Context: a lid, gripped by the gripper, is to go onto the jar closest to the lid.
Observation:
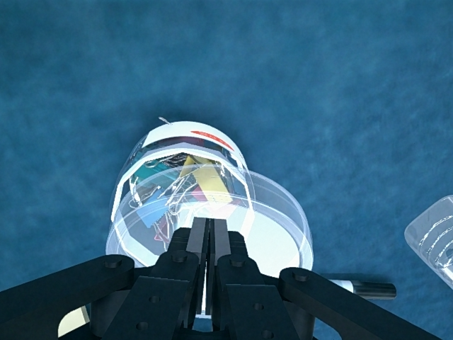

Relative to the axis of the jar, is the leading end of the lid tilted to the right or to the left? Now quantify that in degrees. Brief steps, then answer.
Leading end at [211, 237]
10 mm back along its center line: [210, 253]
If it were straight, that would be at [212, 248]
The difference has a component of 1.5 px to the left
At about 1.98 px/mm, that's 1.5 / 1.98 = 0.8 mm
Its tail end leans asin(0.8 / 10) = 5° that way, so its leading end points to the right
Final answer: right, 5°
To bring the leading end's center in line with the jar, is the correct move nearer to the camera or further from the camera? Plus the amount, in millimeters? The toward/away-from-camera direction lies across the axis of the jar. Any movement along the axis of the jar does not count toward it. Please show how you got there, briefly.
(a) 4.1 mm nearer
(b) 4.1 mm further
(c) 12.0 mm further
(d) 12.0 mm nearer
Leading end at [211, 237], jar at [183, 217]
Gap along the axis ≈ 43.3 mm
Pushed straight on, it lands at [209, 201]
Its miss has a component of 16.6 px nearer to the camera
Scale that way ≈ 1.38 px/mm
Offset = 16.6 / 1.38 = 12.0 mm
Final answer: c
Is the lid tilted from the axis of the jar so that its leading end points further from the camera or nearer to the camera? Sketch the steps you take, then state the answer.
If it were straight, the lid would be seen about 32° from end-on
It's seen about 50° from end-on
Its tail end leans 50 - 32 = 18° further from the camera, so its leading end points nearer to the camera
Final answer: nearer
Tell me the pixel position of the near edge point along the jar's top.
[183, 150]
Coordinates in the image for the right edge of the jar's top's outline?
[254, 217]
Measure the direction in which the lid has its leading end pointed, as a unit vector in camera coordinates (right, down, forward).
[0.02, -0.64, 0.77]
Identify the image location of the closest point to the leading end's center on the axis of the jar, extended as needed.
[180, 257]
